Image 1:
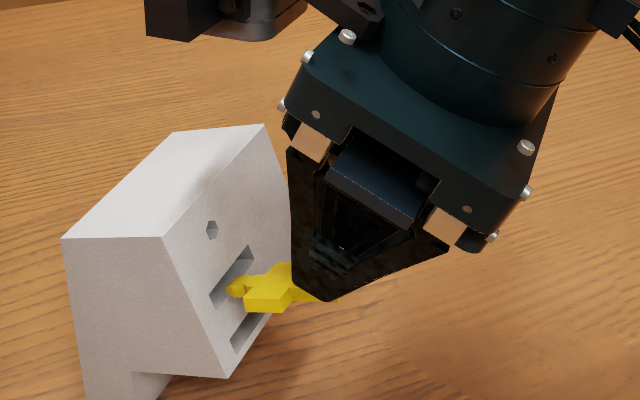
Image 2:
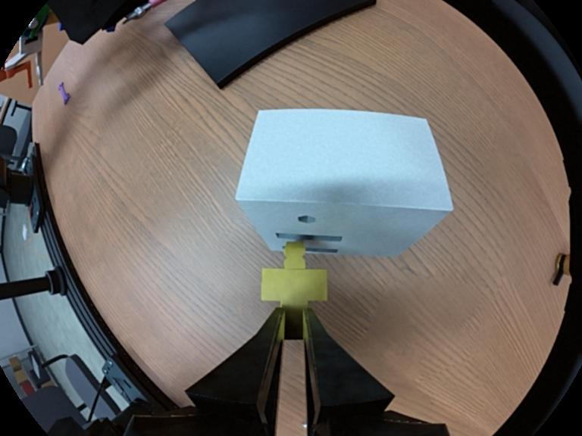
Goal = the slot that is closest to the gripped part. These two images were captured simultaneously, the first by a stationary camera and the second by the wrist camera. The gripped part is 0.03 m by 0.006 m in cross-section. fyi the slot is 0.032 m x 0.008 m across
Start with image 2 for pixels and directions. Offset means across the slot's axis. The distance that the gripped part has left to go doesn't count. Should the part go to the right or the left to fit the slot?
It should go to the right.

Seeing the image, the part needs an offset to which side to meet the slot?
The right

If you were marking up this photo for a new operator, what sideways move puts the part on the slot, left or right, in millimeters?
Right, 6.7 mm

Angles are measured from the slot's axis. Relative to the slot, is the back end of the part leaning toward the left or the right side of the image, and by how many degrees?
Toward the right side, 5 degrees

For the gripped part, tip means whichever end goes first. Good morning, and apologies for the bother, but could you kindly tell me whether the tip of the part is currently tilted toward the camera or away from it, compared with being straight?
Toward

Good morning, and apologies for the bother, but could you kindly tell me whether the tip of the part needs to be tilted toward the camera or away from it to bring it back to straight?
Away

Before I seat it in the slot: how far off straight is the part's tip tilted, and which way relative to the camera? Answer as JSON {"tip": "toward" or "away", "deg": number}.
{"tip": "toward", "deg": 3}
